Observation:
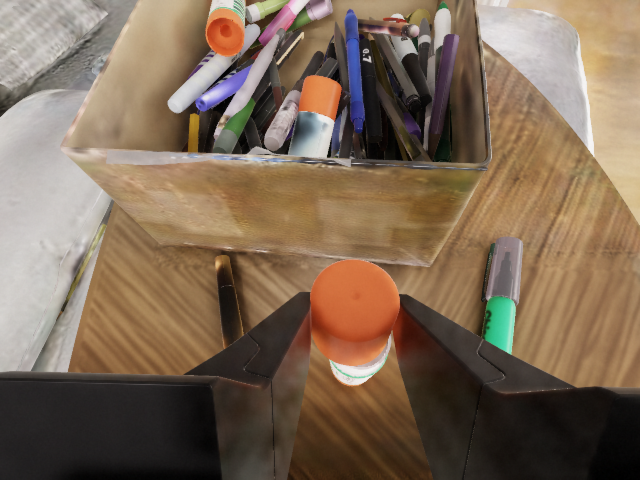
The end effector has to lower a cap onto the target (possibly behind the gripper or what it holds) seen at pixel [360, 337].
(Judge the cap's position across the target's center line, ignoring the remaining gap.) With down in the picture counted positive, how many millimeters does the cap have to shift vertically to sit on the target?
1 mm
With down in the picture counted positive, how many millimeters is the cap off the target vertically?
-1 mm
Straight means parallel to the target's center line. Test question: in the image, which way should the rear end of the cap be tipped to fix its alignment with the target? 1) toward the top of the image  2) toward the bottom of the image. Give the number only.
2
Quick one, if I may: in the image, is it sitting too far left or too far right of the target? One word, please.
left
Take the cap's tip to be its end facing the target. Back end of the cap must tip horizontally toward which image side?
Left
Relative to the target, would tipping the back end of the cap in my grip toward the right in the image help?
No
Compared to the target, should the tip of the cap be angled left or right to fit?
Right.
